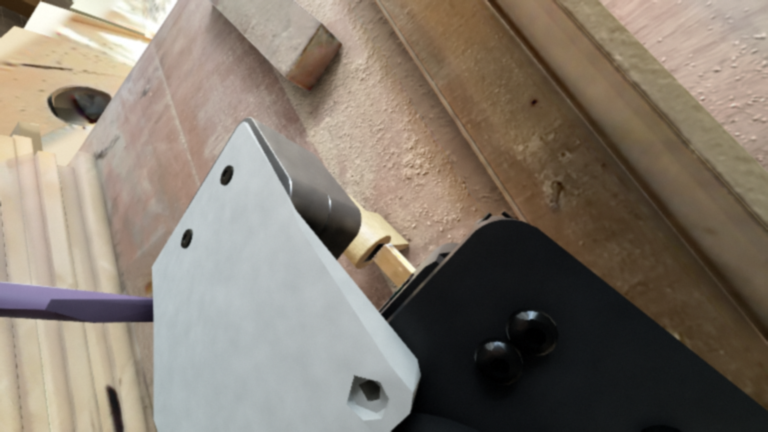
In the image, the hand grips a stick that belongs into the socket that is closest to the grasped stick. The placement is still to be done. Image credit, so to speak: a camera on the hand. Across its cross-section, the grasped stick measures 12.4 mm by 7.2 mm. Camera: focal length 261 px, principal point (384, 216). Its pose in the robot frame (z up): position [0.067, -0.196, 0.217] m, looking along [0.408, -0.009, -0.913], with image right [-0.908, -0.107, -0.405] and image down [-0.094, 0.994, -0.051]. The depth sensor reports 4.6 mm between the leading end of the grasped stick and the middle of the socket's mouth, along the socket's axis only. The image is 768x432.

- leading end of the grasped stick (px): (380, 250)
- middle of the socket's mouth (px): (374, 252)
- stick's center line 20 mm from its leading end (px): (405, 276)
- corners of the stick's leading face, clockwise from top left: (383, 243), (389, 241), (377, 257), (371, 259)
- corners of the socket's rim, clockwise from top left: (378, 244), (384, 243), (370, 260), (363, 261)
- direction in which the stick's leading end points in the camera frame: [-0.67, -0.66, 0.34]
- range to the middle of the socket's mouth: 16.0 cm
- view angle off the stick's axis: 75 deg
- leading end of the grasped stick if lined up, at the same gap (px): (379, 257)
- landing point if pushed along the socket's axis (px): (375, 244)
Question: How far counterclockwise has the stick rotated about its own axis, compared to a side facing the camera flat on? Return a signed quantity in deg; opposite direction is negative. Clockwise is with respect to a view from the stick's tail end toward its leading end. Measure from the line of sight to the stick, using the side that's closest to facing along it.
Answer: 27
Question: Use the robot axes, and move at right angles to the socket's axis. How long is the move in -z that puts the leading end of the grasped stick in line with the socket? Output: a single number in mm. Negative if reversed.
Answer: 8
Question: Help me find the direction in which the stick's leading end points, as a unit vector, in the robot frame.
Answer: [0.81, -0.58, 0.00]
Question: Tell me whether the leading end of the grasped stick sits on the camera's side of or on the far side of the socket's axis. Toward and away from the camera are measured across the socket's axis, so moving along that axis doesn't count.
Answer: camera's side
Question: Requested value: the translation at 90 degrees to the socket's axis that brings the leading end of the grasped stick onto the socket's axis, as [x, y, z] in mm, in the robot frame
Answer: [4.1, 5.7, -8.4]
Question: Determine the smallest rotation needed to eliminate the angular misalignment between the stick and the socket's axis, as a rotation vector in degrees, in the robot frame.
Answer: [0, 0, 0]
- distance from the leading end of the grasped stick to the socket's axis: 11 mm
